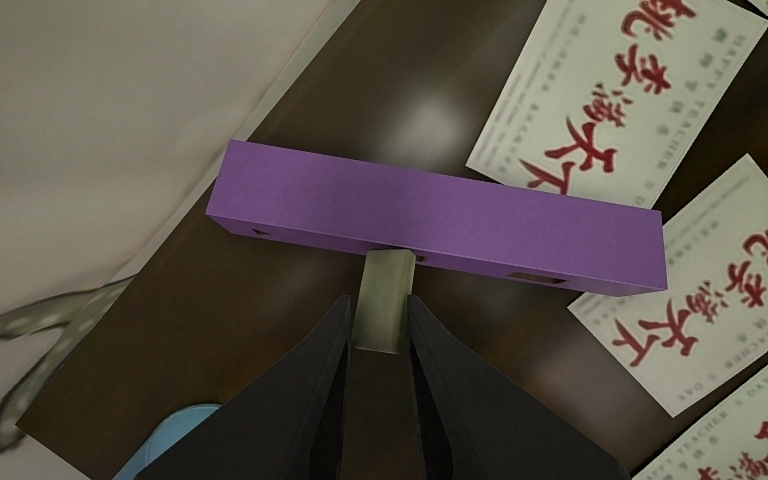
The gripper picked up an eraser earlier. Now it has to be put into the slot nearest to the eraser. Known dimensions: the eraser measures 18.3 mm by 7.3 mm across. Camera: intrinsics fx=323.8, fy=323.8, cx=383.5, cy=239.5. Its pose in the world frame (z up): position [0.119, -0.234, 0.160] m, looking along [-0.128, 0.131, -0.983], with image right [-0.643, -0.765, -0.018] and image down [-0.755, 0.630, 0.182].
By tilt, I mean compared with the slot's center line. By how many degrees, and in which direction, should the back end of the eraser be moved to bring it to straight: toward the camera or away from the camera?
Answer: 5.8°, away from the camera
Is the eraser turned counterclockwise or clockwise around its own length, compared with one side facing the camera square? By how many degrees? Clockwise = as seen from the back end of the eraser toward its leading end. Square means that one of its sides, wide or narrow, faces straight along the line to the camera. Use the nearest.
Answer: 28.9 degrees counterclockwise
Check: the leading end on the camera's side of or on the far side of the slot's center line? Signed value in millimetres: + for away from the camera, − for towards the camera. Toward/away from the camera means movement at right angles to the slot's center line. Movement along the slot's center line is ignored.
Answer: -9.1
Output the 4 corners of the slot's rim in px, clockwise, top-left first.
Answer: (374, 248), (425, 256), (421, 261), (374, 254)
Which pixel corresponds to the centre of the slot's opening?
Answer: (399, 255)
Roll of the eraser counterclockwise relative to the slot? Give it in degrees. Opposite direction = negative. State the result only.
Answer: 30.9
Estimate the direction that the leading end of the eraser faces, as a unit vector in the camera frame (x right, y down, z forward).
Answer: [0.16, -0.91, 0.37]
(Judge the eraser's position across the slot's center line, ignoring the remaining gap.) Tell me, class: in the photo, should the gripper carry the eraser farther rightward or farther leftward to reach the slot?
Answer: It should carry it farther rightward.
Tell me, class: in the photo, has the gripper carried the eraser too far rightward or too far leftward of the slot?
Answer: It has carried it too far leftward.
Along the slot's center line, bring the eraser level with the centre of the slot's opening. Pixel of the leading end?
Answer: (392, 248)
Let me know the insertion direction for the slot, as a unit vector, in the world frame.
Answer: [0.58, -0.68, -0.45]
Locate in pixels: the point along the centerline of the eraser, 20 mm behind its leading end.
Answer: (383, 303)
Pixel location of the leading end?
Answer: (391, 252)
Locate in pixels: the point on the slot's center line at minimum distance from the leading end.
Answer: (398, 258)
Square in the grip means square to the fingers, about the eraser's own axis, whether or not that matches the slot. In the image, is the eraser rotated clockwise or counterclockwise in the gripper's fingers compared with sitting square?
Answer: counterclockwise
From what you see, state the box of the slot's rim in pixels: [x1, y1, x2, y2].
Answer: [374, 248, 425, 261]
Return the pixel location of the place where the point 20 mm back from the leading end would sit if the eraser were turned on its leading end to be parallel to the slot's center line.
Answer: (383, 304)
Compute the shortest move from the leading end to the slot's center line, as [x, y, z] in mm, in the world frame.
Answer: [-5.4, 0.7, -8.0]
